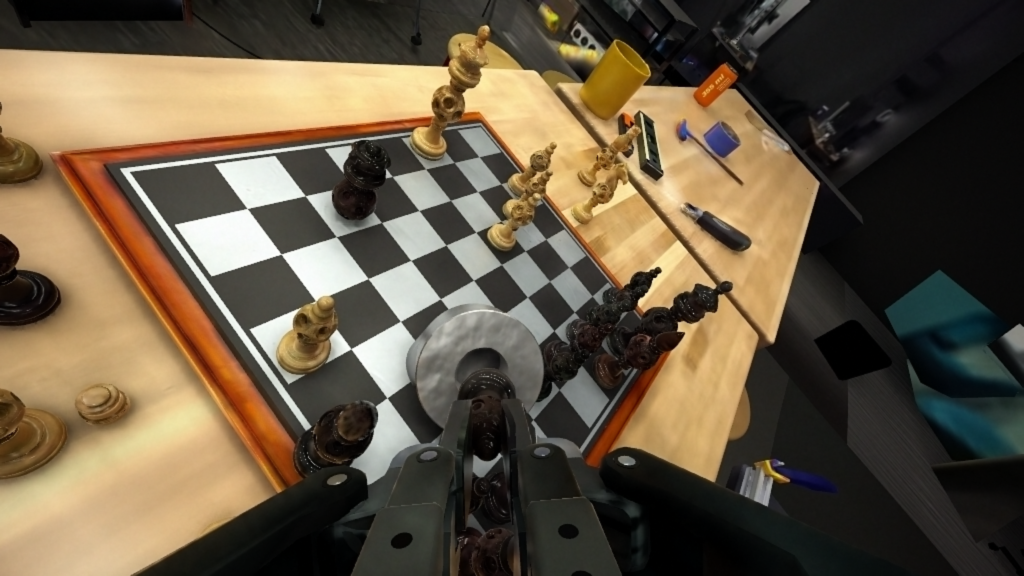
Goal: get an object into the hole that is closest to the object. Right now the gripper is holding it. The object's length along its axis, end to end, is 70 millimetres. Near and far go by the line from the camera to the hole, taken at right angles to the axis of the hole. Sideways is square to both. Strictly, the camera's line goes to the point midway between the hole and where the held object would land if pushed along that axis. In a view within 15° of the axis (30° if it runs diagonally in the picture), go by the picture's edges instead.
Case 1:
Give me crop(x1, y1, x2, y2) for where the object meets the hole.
crop(410, 270, 620, 480)
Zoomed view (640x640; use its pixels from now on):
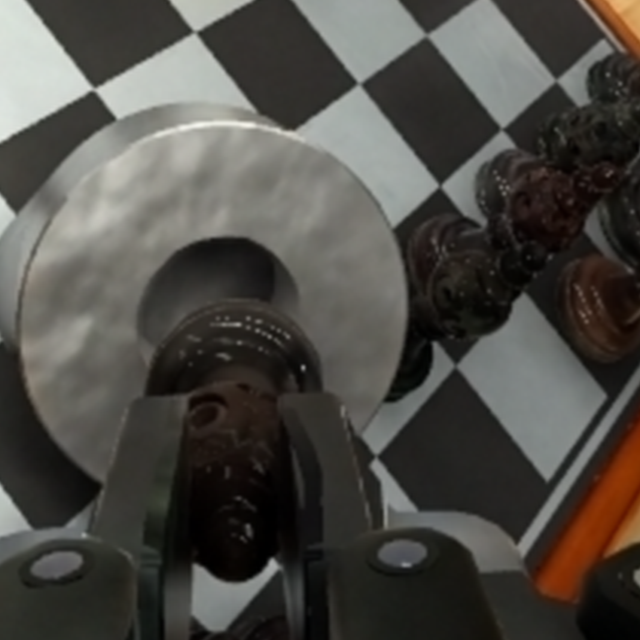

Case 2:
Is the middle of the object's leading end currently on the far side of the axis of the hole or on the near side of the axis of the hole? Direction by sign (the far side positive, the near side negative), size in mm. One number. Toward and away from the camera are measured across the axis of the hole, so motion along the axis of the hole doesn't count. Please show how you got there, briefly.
Leading end at (235, 386), hole at (220, 318)
Gap along the axis ≈ 28.6 mm
Pushed straight in, it lands at (209, 335)
Its miss has a component of 8.6 px to the far side
Scale that way ≈ 5.17 px/mm
Offset = 8.6 / 5.17 = 1.7 mm
Answer: 1.7

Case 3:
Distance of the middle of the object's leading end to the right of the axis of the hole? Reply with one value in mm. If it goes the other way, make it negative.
-3.2

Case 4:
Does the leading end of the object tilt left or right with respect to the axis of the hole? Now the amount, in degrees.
right, 6 deg

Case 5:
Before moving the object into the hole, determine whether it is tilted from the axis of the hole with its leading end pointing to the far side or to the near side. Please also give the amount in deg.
far side, 9 deg

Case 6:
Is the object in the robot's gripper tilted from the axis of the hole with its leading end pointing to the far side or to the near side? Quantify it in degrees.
far side, 9 deg

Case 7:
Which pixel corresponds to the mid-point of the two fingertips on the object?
(233, 481)

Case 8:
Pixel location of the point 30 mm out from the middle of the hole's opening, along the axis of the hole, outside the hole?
(249, 370)

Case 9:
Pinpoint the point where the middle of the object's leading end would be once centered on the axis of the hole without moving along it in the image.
(247, 367)
